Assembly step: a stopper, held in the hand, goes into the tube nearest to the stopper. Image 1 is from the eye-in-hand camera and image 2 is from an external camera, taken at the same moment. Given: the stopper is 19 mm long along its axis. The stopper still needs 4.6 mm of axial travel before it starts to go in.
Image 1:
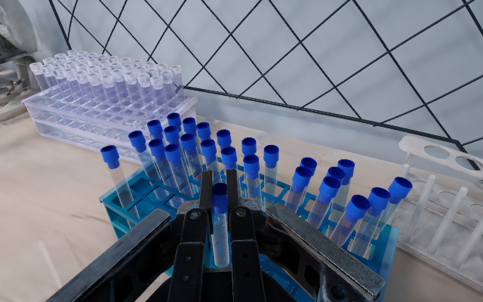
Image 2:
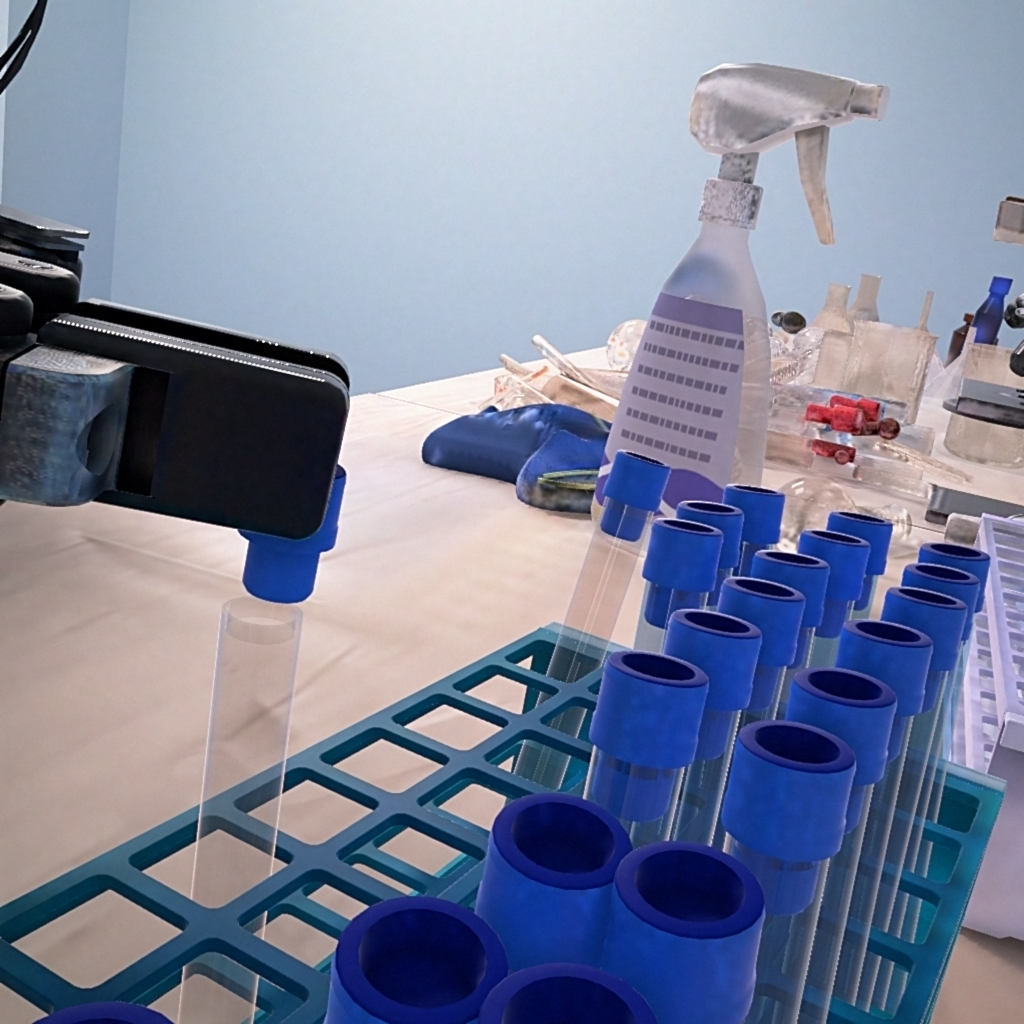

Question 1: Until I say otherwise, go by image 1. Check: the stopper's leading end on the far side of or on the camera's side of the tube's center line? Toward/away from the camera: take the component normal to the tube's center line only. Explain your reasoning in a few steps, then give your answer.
Image 1: lower end at (222, 209), tube at (217, 216)
Image 2: lower end at (276, 591), tube at (262, 611)
Let g be the gap along the axis, d the offset away from image 1's camera, and s the offset to the right in image 1
s ≈ 3.4 mm
In image 1 it looks 4.2 mm out along the axis: 0.65 g + 0.76 d - 0.01 s = 4.2
In image 2 it looks 3.0 mm out along the axis: 0.93 g - 0.37 s = 3.0
Solving: g = 4.6 mm, d = 1.7 mm
=> Far side
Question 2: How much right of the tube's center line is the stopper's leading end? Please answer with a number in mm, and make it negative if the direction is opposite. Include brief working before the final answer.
Lower end at (222, 209), tube at (217, 216)
Gap along the axis ≈ 4.6 mm
Pushed straight in, it lands at (222, 213)
Its miss has a component of 4.8 px right
Scale that way ≈ 1.42 px/mm
Offset = 4.8 / 1.42 = 3.4 mm
=> 3.4
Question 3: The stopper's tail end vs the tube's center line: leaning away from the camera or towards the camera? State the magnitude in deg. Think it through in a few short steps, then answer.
If it were straight, the stopper would be seen about 42° from end-on
It's seen about 46° from end-on
Its tail end leans 46 - 42 = 4° away from the camera, so its lower end points towards the camera
=> Away, 4°
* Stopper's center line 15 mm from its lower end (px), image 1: (220, 193)
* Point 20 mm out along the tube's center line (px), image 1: (215, 195)
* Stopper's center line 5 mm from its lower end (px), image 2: (282, 558)
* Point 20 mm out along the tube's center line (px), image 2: (277, 479)
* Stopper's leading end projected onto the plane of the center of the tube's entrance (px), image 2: (273, 621)
